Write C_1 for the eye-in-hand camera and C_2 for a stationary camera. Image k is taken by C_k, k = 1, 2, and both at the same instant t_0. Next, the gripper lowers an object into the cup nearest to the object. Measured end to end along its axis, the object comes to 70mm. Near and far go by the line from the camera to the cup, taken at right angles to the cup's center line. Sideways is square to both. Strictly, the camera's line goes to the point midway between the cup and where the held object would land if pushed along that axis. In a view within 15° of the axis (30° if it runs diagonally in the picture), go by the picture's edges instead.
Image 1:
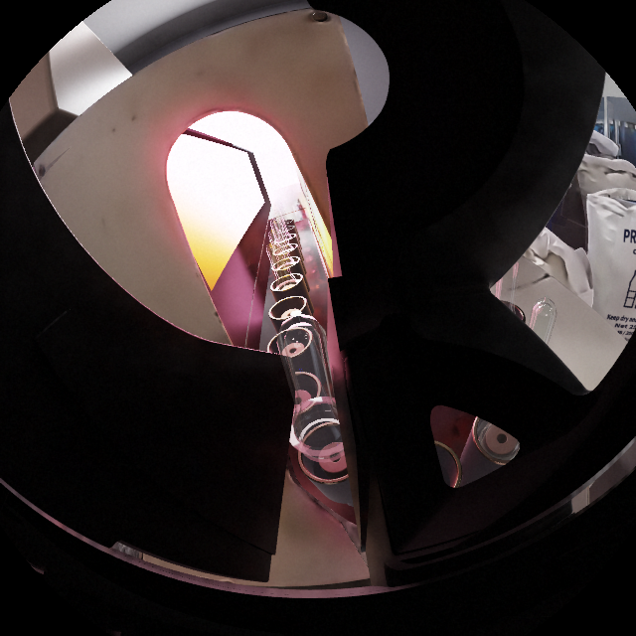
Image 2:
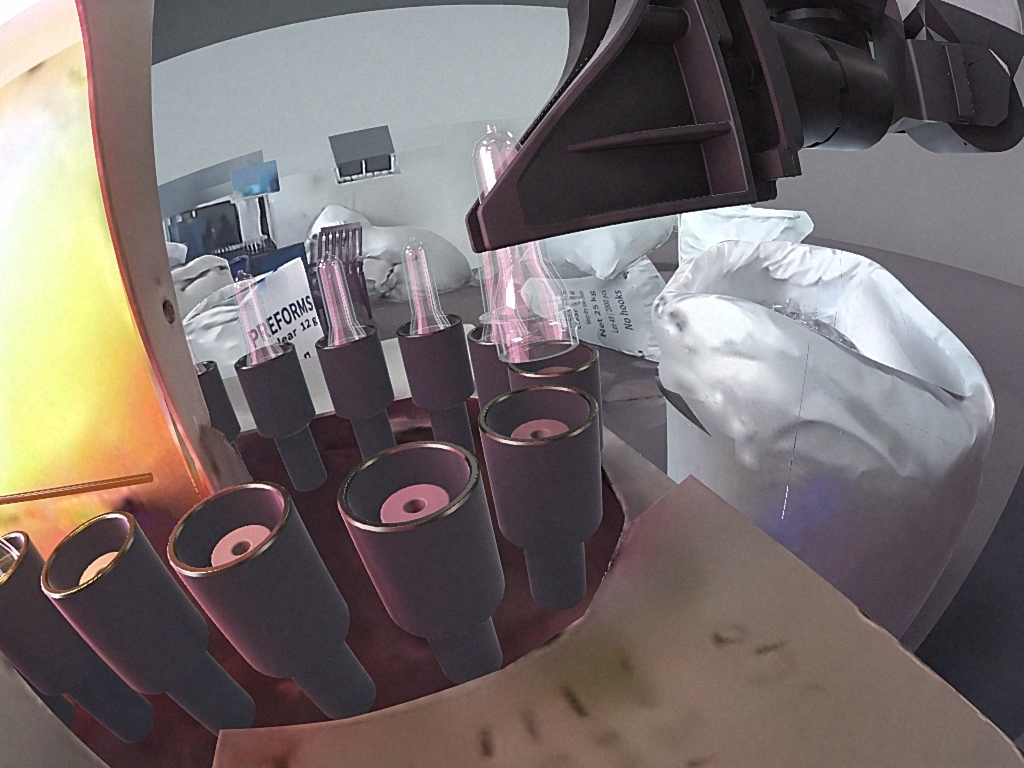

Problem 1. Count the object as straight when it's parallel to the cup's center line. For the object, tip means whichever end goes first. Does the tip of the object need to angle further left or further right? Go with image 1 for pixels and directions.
Further right

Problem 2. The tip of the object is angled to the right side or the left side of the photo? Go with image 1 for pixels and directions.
It is angled to the left side.

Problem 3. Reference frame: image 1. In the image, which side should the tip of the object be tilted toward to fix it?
Right

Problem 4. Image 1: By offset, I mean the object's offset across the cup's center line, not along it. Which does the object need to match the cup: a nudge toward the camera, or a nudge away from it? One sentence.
It needs a nudge away from the camera.

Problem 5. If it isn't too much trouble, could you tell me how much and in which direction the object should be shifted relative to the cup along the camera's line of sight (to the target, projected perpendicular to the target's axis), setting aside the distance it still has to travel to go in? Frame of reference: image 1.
4 mm away from the camera

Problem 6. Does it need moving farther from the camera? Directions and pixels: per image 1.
Yes.
